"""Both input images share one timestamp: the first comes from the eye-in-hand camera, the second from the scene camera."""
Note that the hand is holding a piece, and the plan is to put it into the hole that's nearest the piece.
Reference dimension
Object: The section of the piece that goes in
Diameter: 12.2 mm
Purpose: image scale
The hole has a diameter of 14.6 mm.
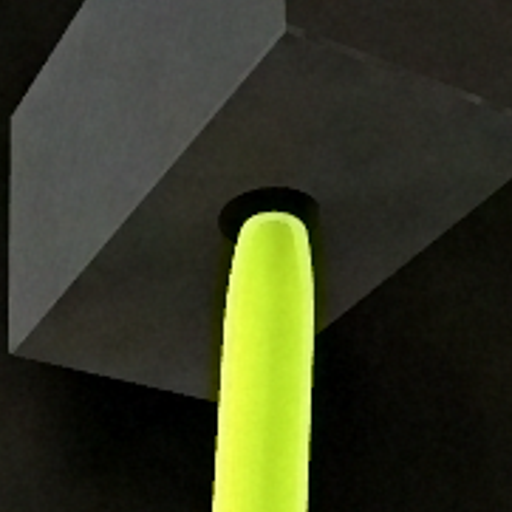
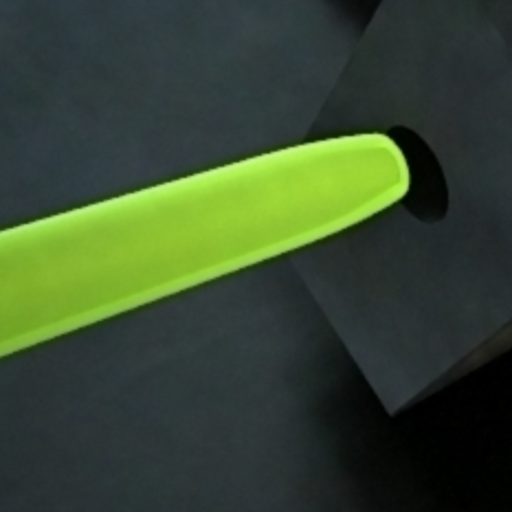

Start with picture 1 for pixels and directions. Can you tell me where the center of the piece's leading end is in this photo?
(273, 226)
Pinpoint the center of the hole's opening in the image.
(269, 218)
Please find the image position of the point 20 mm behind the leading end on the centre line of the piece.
(267, 360)
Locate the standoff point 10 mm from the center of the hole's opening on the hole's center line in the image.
(272, 282)
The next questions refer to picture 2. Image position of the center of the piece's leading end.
(394, 164)
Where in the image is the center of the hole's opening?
(414, 175)
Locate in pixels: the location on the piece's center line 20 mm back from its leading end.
(250, 211)
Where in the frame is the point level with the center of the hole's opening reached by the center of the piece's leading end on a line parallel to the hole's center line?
(416, 155)
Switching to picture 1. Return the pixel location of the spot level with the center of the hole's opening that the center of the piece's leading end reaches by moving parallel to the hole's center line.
(272, 203)
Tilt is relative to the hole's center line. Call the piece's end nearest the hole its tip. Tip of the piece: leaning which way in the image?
Right
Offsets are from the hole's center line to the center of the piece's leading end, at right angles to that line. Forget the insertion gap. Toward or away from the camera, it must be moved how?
Away from the camera
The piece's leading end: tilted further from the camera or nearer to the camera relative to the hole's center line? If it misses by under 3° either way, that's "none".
none
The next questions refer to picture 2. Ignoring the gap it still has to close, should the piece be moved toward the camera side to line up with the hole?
No
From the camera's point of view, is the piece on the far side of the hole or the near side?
The near side
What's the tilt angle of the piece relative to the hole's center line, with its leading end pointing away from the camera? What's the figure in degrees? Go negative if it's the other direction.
-4
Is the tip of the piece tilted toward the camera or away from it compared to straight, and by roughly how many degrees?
Toward the camera, 4°
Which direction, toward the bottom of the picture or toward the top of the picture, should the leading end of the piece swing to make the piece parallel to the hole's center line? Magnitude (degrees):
2° up
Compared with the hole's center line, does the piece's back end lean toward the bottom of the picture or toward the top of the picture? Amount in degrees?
2° up
